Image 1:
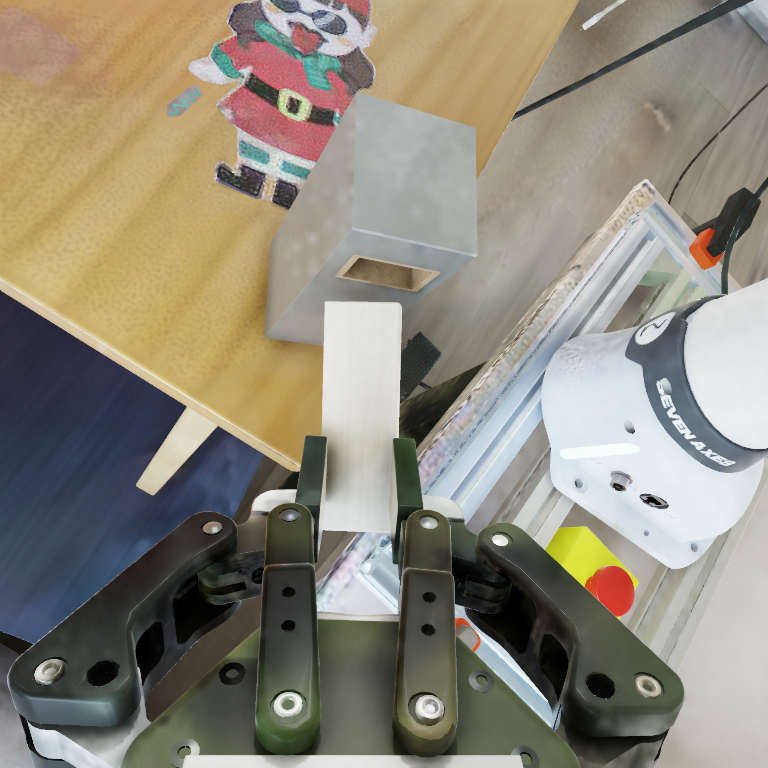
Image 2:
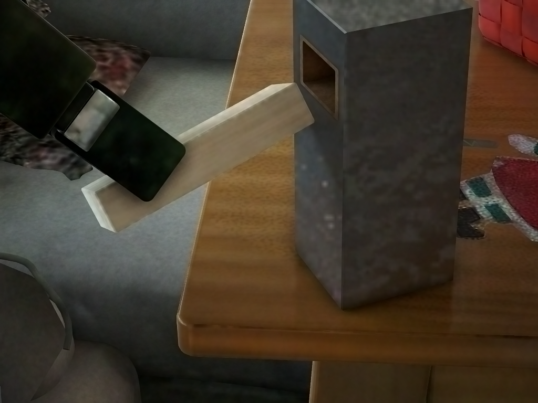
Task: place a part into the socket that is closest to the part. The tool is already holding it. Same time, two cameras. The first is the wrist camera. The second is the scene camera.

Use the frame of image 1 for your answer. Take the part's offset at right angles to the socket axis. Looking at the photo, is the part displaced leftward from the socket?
Yes
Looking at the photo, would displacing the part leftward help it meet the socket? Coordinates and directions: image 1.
No
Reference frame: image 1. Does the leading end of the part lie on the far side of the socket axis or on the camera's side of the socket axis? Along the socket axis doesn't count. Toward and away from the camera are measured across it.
far side
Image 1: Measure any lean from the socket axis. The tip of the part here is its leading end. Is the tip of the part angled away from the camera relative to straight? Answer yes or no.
no
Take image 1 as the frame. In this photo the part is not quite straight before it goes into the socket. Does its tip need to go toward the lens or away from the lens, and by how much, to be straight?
Away from the lens, 16°
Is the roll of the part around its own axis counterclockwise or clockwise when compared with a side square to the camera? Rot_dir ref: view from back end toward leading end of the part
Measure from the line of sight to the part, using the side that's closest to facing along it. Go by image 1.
counterclockwise
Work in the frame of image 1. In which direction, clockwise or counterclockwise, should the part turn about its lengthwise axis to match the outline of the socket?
clockwise
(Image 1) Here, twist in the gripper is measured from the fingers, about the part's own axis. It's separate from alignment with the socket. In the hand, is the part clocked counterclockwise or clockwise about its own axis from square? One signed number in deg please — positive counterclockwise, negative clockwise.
8
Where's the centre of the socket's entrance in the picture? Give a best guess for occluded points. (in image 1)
x=387, y=274
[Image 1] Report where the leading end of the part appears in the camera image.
x=364, y=303
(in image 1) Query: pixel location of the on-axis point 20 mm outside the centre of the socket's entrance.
x=385, y=332
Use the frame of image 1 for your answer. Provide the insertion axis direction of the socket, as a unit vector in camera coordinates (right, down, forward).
[0.02, -0.97, 0.25]
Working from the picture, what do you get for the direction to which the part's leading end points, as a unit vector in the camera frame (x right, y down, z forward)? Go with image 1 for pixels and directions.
[0.03, -1.00, -0.03]
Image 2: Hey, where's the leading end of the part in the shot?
x=293, y=102
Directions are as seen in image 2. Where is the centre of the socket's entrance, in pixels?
x=318, y=76
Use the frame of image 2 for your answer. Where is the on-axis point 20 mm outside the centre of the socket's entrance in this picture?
x=262, y=88
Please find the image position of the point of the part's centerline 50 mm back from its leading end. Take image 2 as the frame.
x=164, y=173
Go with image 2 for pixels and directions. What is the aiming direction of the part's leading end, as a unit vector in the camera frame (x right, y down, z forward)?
[0.84, -0.48, 0.25]
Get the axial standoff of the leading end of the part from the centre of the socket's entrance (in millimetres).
7.4 mm
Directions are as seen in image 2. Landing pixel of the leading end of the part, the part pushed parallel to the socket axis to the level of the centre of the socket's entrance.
x=313, y=98
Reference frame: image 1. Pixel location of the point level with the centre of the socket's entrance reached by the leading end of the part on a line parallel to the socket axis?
x=365, y=283
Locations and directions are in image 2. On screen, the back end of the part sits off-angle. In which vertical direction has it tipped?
Down
